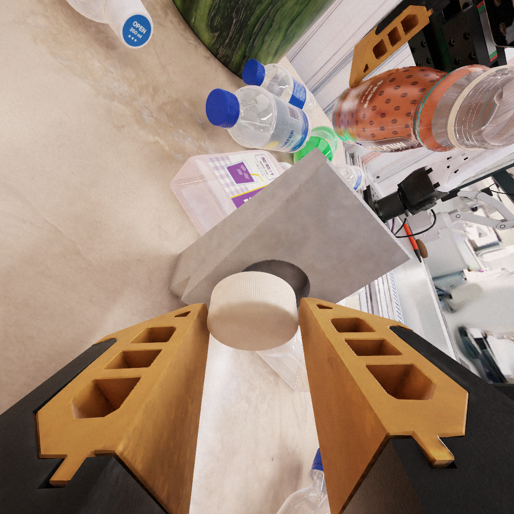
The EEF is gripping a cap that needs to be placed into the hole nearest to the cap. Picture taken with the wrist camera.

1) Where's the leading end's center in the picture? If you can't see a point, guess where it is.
[253, 301]
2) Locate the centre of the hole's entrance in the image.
[272, 289]
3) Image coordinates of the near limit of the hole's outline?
[273, 259]
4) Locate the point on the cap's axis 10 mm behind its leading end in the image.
[252, 321]
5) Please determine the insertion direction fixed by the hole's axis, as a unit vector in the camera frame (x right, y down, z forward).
[0.03, -0.58, 0.81]
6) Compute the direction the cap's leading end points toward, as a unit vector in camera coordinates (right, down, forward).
[0.01, -0.64, 0.77]
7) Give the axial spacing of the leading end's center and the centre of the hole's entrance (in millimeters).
12.3 mm
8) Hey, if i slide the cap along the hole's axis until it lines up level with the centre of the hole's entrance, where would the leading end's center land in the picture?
[254, 282]
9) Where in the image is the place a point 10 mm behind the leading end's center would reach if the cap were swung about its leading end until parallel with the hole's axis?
[252, 320]
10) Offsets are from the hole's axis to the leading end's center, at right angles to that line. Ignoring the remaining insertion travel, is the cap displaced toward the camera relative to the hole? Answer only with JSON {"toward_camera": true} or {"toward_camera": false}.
{"toward_camera": true}
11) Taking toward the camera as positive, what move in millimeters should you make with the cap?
-4.9 mm
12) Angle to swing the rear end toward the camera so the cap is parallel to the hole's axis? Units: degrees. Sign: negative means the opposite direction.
+4
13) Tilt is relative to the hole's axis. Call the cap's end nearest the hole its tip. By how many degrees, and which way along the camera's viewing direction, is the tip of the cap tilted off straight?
4° toward the camera
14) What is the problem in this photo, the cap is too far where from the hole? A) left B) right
A
